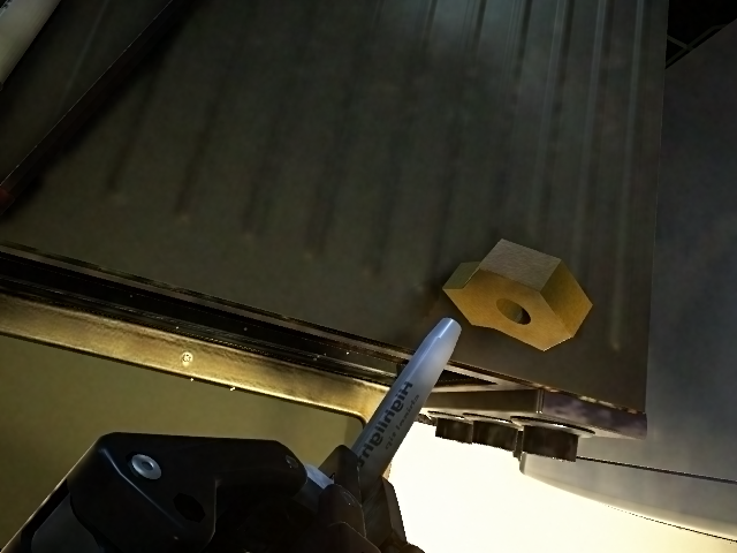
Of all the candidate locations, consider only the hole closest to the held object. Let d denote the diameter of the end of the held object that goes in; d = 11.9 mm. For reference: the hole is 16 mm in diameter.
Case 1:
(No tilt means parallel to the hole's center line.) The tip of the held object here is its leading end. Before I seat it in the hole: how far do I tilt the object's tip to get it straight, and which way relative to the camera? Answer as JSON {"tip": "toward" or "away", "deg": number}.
{"tip": "toward", "deg": 11}
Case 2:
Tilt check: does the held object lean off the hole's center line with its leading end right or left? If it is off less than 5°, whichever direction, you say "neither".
neither
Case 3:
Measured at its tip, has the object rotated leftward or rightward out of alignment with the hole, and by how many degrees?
Leftward, 4°
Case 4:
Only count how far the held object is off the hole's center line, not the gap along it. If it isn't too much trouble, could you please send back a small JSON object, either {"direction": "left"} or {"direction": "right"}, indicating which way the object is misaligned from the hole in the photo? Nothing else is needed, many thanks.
{"direction": "left"}
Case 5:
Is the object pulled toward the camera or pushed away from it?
pushed
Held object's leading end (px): [451, 325]
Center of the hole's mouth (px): [513, 311]
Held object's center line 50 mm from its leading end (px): [391, 422]
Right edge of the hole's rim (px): [529, 322]
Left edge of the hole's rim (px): [496, 300]
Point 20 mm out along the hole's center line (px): [488, 348]
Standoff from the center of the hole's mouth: 19.8 mm
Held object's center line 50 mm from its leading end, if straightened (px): [380, 422]
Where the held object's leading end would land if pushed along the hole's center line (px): [476, 290]
